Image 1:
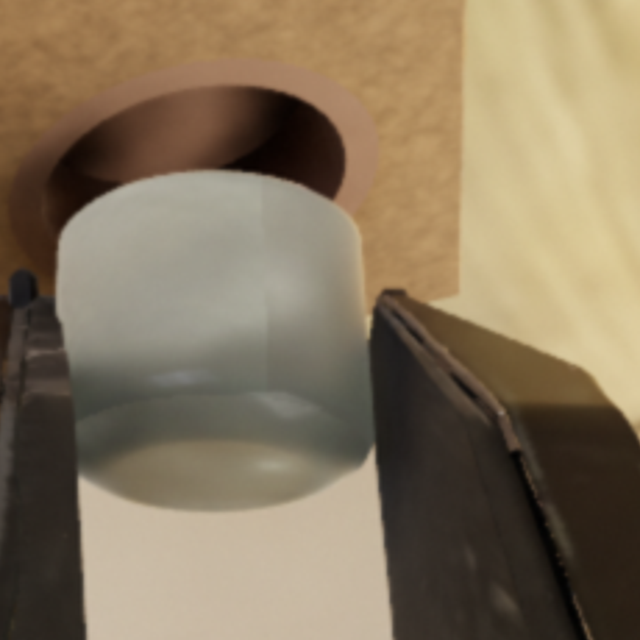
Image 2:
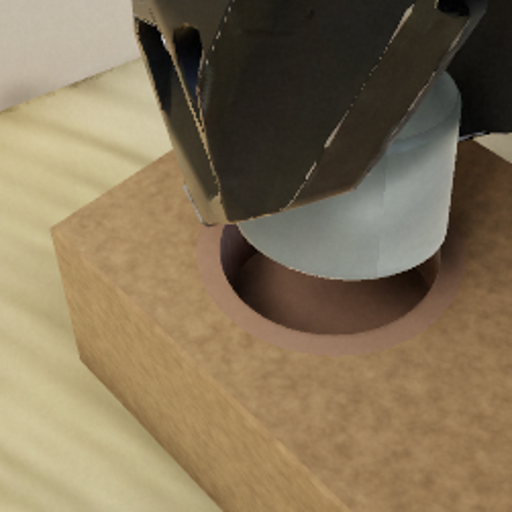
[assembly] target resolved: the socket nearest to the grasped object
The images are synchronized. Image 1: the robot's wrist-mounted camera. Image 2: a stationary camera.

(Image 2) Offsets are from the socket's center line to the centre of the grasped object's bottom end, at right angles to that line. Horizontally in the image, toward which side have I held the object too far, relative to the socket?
The right.
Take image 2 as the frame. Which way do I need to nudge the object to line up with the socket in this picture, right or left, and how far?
Left, 1 mm
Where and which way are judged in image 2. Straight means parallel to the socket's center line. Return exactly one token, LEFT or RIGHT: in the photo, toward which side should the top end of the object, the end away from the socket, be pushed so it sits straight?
LEFT
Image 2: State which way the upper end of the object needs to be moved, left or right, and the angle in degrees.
Left, 4 degrees
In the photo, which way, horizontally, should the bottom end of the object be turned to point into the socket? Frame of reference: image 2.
Right
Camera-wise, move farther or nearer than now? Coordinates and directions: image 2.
Farther
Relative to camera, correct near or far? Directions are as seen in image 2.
Far
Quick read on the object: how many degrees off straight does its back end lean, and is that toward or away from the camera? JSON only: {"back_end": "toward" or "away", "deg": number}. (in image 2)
{"back_end": "away", "deg": 12}
